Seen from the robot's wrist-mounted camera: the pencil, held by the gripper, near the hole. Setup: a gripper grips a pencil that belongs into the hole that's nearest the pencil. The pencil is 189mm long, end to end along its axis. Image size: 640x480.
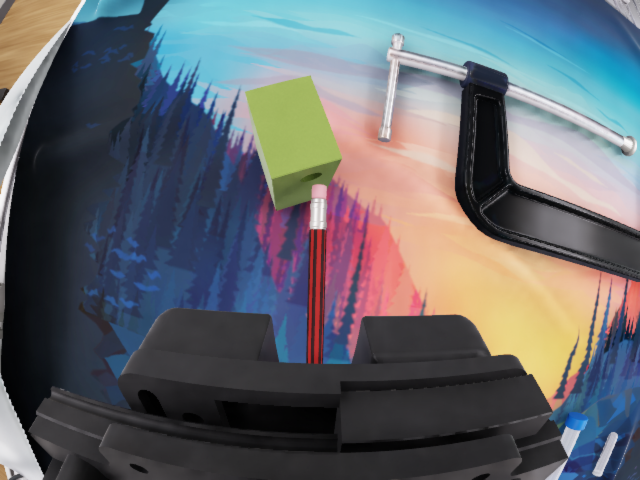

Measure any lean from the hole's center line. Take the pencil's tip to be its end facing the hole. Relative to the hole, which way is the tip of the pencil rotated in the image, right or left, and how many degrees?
Right, 20 degrees
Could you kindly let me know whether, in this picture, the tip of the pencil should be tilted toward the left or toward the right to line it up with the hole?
The tip should be tilted toward the left.
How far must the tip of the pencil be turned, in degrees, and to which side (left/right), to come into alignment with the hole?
20 degrees, left
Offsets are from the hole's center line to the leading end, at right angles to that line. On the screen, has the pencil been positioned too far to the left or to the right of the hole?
It has been positioned too far to the right.
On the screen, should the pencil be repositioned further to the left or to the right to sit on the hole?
It should be repositioned further to the left.
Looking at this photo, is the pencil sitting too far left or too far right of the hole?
It's sitting too far right.
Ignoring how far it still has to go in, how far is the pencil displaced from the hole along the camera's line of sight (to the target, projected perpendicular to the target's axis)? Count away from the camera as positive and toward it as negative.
-6 mm
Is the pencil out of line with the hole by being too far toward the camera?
Yes
